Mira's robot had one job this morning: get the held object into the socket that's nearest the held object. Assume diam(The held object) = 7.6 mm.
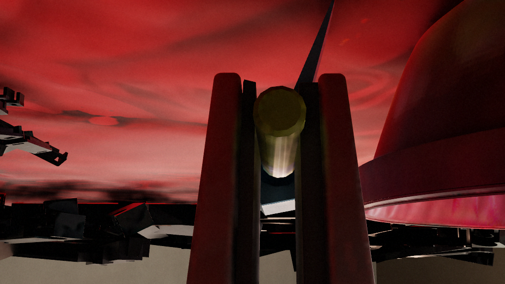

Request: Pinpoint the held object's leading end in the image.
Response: [279, 160]
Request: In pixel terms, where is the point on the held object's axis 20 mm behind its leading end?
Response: [279, 137]
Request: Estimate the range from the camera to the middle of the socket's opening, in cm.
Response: 11.9 cm
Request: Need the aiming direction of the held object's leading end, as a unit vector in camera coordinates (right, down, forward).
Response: [0.05, 0.22, 0.97]
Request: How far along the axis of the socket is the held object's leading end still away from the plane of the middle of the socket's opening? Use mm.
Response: Can't tell exactly when looking along the axis: about 0 to 13 mm. A look from the side would help.
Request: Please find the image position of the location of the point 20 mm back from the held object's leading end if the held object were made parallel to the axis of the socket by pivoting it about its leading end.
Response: [279, 140]
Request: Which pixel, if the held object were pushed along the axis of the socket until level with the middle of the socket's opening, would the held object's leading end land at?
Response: [279, 165]
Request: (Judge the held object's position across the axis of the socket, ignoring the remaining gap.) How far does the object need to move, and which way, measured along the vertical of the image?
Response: 1.9 mm toward the top
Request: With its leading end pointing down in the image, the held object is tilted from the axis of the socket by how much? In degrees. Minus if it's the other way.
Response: 1
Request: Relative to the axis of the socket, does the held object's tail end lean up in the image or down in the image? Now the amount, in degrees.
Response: 1 degree up
